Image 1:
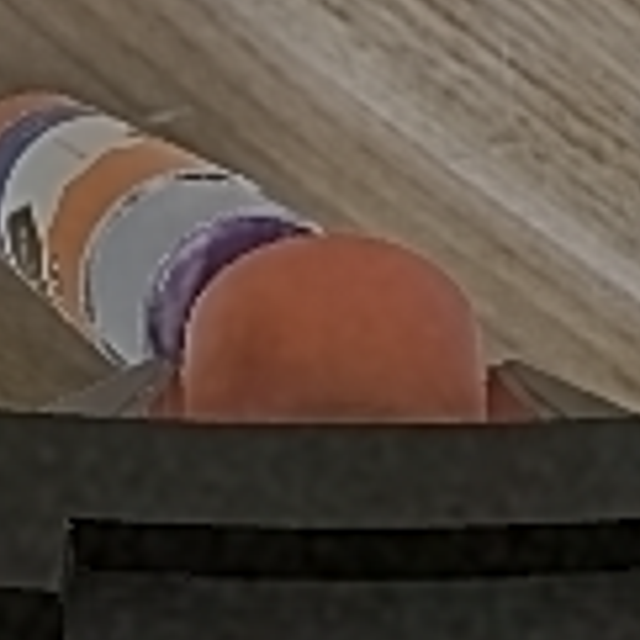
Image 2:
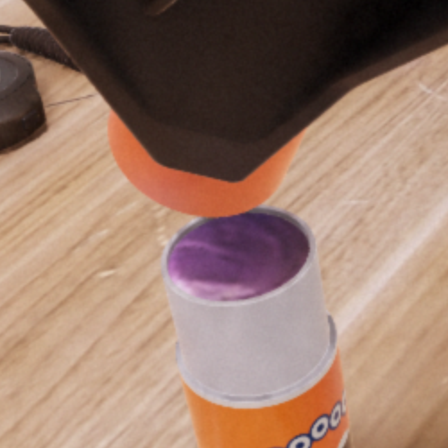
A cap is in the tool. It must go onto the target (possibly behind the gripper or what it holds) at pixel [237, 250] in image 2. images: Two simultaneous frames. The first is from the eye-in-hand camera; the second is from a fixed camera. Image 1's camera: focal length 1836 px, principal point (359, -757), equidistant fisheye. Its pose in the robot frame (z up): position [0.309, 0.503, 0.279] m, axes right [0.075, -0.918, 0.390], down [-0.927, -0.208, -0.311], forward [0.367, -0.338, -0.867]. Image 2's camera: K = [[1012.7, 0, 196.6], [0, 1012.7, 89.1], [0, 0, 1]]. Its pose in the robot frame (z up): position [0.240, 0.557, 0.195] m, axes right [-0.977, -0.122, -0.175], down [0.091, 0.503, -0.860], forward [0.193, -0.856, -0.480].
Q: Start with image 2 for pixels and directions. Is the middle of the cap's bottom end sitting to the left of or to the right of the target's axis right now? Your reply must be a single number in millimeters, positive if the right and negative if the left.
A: -2.2
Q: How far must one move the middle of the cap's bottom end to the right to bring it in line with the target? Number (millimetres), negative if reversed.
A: 2.2
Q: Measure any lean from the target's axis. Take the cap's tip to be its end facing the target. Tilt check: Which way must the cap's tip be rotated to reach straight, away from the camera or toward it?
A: The tip must be rotated 25° toward the camera.
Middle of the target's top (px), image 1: (255, 319)
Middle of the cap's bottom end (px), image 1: (332, 347)
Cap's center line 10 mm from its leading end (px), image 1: (333, 412)
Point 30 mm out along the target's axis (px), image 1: (371, 391)
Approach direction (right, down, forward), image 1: [-0.39, 0.31, 0.87]
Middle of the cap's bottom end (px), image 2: (199, 137)
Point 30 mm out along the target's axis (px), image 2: (204, 84)
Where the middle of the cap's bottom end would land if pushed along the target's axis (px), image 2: (223, 253)
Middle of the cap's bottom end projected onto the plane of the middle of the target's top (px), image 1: (253, 300)
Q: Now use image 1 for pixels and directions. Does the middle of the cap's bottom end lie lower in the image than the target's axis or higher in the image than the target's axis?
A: Higher
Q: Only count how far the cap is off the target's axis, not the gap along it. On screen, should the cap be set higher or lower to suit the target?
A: lower
